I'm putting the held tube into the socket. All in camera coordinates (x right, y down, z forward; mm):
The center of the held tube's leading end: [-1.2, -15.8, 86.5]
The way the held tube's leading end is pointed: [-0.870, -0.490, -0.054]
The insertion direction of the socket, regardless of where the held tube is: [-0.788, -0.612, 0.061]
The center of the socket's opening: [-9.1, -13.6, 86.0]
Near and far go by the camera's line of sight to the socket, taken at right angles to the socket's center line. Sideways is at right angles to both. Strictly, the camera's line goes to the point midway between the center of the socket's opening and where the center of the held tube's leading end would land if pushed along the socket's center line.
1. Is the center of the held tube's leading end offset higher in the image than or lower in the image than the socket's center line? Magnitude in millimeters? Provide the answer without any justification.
7 mm higher
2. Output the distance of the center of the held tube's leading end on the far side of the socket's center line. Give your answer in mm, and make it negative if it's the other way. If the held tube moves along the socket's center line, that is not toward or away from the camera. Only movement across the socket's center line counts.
1
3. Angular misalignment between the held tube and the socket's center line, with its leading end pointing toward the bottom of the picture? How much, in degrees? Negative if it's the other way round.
8
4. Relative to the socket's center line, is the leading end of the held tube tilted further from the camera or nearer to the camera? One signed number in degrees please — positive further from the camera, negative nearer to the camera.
-7
